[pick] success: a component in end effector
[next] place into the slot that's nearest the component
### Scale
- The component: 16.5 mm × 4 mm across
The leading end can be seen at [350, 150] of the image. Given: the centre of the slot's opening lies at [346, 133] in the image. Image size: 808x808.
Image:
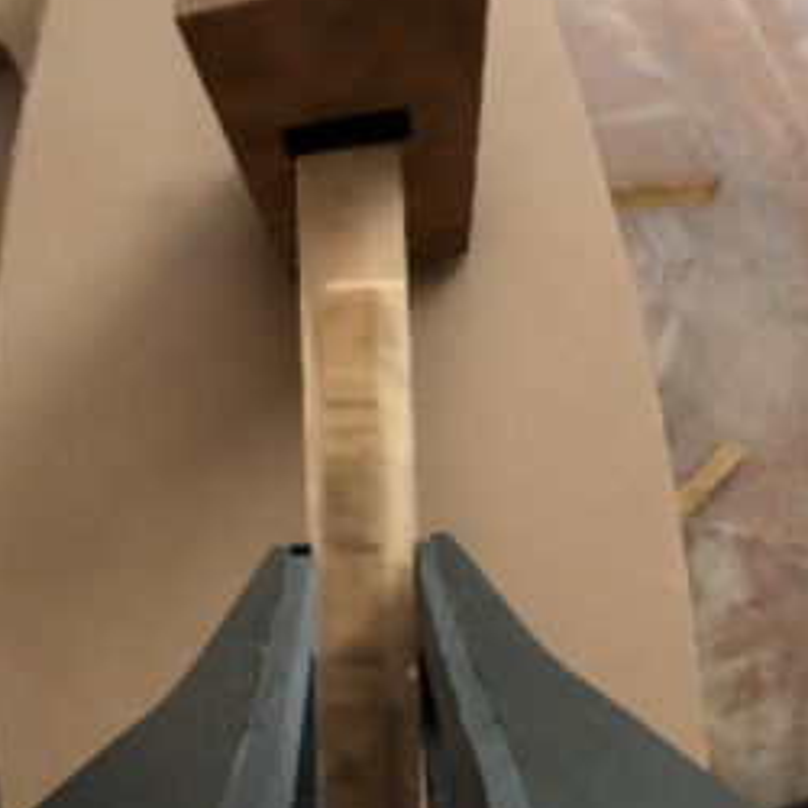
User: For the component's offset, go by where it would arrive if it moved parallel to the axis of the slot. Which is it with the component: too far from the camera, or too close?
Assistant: Too far from the camera, 1.9 mm.
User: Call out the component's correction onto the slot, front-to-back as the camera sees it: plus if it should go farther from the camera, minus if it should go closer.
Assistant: -1.9 mm
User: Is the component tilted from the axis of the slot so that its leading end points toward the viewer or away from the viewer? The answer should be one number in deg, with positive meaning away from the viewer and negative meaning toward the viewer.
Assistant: -0.5
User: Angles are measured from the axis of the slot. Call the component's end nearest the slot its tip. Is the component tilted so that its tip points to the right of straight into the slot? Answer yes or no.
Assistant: yes
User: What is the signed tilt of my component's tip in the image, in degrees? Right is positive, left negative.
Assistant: 5.0°
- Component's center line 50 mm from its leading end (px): [367, 459]
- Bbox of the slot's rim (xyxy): [276, 106, 413, 159]
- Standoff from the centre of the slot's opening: 2.3 mm
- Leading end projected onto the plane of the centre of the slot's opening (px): [348, 139]
